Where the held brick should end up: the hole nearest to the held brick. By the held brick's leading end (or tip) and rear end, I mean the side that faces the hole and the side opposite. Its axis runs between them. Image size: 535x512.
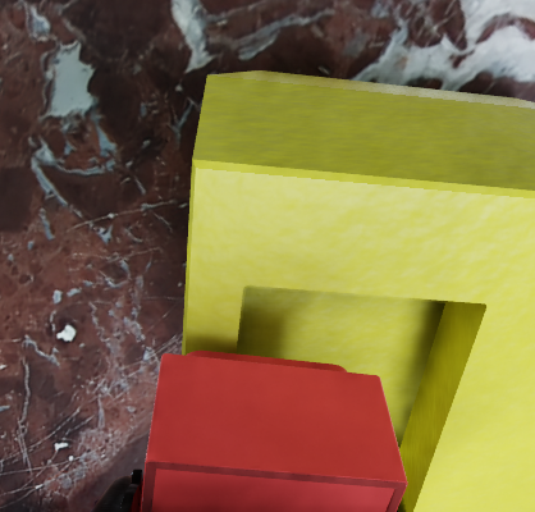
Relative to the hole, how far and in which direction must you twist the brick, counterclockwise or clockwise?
Twist it 3.2° counterclockwise.

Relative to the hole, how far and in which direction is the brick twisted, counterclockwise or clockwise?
It's twisted 3.2° clockwise.

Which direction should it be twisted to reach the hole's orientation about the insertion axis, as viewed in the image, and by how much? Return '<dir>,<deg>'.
counterclockwise,3.2

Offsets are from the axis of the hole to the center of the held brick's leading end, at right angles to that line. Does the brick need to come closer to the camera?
Yes.

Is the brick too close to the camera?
No.

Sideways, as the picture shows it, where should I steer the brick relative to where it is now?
Further right
